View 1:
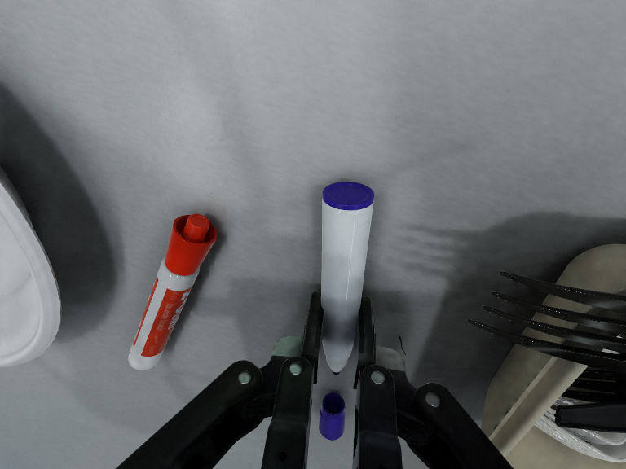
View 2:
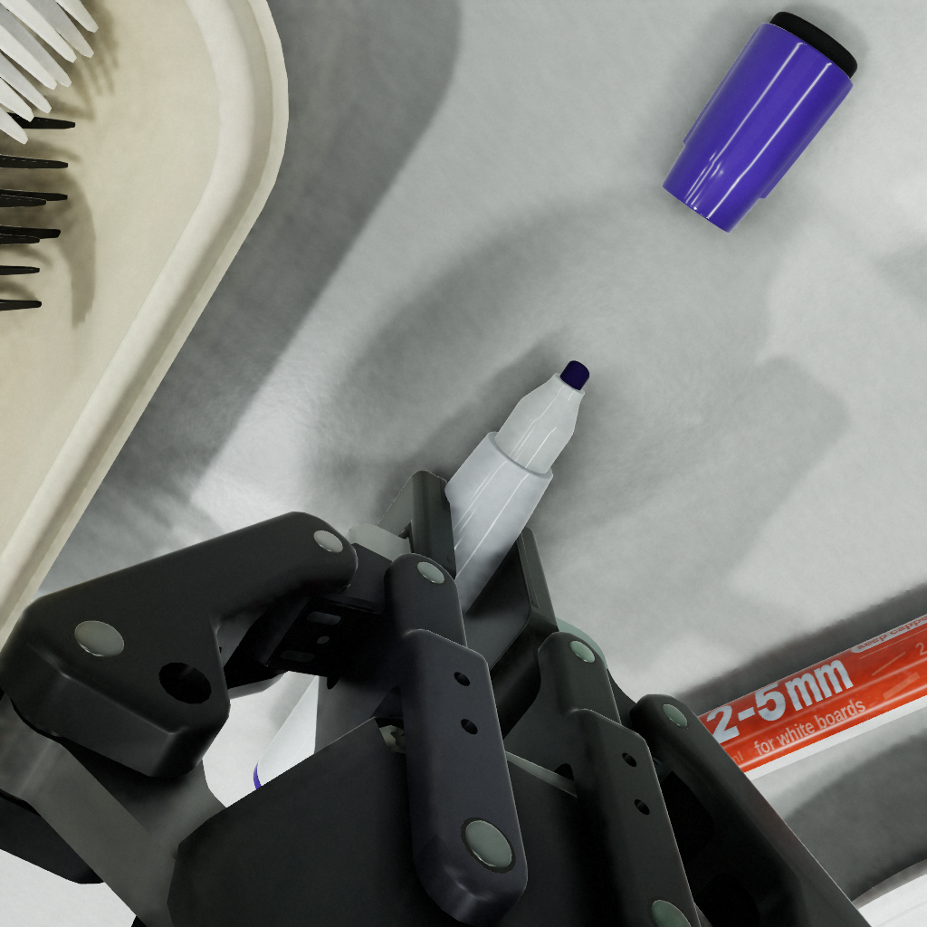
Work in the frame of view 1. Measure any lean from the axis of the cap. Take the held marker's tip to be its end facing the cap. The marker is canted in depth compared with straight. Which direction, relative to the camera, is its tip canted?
Away from the camera

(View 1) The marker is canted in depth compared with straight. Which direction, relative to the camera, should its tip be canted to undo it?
Toward the camera
